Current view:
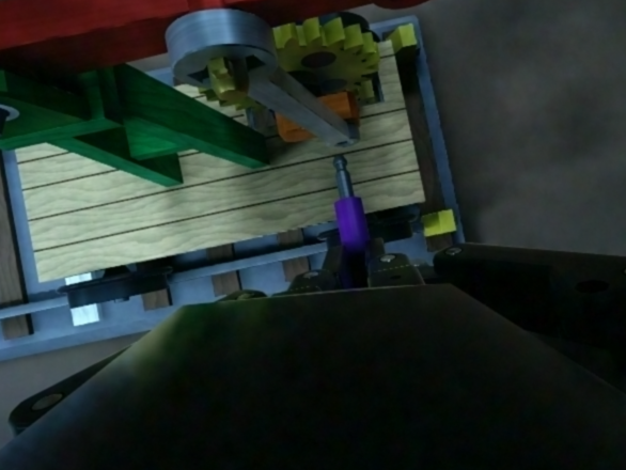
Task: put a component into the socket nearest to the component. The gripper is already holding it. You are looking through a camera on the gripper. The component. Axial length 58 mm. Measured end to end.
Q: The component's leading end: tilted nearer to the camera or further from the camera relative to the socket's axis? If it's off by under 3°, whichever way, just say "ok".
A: further
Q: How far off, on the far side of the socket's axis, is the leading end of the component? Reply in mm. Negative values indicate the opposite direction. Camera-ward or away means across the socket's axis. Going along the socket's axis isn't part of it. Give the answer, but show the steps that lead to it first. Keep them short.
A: Leading end at (338, 157), socket at (343, 143)
Gap along the axis ≈ 5.6 mm
Pushed straight in, it lands at (336, 143)
Its miss has a component of 1.5 px nearer to the camera
Scale that way ≈ 0.52 px/mm
Offset = 1.5 / 0.52 = 2.9 mm
=> -2.9
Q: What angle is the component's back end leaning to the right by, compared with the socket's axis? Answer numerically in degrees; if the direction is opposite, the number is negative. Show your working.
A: Leading end at (338, 157)
50 mm back along its center line: (362, 274)
If it were straight, that would be at (363, 275)
The difference has a component of 0.5 px to the left
At about 2.5 px/mm, that's 0.5 / 2.5 = 0.2 mm
Its back end leans asin(0.2 / 50) = 0° that way
=> 0
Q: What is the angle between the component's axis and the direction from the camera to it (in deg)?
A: 67°
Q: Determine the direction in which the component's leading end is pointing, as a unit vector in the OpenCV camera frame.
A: [-0.21, -0.95, 0.24]
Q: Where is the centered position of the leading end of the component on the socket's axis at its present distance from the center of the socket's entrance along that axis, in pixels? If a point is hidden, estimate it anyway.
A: (346, 156)
